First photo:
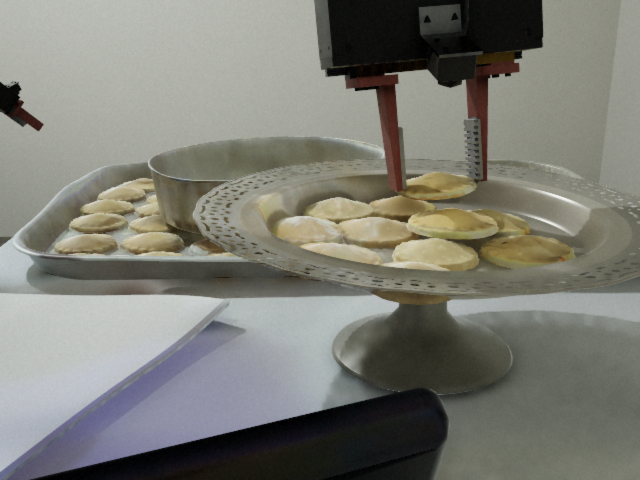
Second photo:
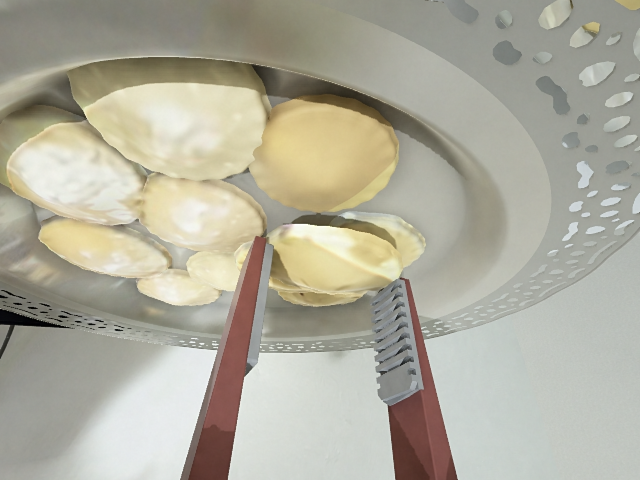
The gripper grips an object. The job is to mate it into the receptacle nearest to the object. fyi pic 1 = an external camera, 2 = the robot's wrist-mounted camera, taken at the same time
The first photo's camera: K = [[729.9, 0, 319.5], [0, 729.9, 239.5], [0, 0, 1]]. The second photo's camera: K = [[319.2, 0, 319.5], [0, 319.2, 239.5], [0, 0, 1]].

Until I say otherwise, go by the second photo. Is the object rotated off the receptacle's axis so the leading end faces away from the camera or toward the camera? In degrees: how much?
away, 0.6 deg
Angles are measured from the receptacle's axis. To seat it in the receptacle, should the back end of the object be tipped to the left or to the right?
right
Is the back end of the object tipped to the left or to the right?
left
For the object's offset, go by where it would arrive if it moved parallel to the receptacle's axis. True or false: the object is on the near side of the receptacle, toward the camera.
True
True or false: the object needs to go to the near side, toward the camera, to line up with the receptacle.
False
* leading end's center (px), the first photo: (437, 188)
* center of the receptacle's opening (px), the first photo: (430, 212)
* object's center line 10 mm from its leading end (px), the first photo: (437, 174)
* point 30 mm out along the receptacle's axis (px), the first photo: (432, 165)
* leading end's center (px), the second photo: (332, 261)
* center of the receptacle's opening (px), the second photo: (257, 281)
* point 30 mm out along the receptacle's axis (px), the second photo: (250, 346)
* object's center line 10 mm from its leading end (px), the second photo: (331, 285)
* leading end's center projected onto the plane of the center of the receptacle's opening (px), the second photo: (332, 251)
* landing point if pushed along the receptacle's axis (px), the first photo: (436, 194)
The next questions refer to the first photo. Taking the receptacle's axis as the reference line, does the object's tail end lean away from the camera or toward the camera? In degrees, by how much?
toward, 2.2 deg
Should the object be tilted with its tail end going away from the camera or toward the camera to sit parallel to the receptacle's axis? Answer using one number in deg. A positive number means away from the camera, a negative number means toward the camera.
2.2
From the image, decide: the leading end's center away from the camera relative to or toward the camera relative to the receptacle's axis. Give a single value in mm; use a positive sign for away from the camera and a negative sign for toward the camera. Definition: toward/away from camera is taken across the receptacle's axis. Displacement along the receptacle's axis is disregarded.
46
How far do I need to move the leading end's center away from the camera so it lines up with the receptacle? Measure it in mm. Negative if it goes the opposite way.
-46
